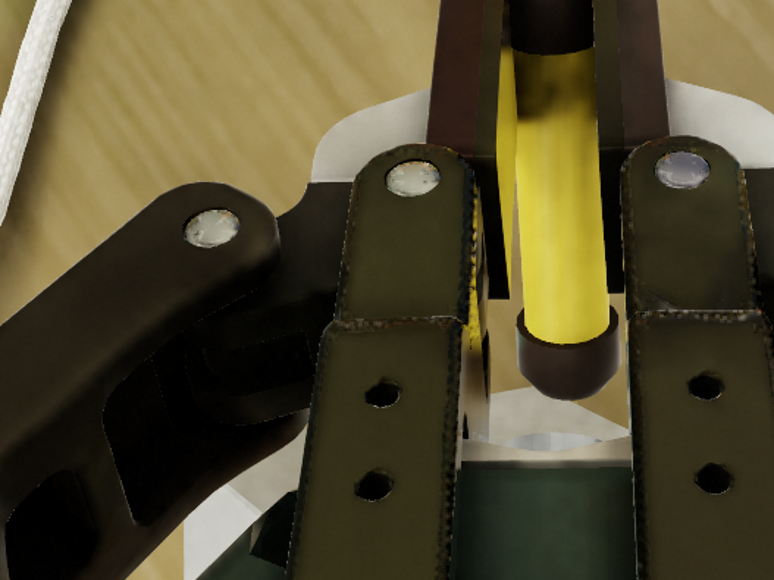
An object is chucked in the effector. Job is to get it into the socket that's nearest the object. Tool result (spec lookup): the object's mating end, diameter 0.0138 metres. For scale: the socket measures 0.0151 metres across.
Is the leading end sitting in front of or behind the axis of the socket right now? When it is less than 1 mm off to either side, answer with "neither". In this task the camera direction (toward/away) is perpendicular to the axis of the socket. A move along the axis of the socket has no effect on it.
Behind
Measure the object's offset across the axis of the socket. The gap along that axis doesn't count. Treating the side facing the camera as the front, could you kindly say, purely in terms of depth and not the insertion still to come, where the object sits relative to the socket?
Behind it
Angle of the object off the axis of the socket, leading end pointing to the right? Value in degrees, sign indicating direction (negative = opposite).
3.1
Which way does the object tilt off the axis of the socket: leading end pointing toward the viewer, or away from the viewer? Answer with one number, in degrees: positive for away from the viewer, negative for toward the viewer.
17.0
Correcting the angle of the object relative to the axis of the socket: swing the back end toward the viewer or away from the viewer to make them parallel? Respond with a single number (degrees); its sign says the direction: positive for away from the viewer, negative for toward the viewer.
17.0
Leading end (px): [570, 378]
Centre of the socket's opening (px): [557, 451]
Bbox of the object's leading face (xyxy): [525, 353, 614, 405]
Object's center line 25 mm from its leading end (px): [562, 213]
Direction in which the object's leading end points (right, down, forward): [0.06, 0.92, 0.38]
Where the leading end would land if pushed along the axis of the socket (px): [569, 446]
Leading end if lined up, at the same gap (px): [558, 383]
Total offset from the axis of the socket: 2.6 mm
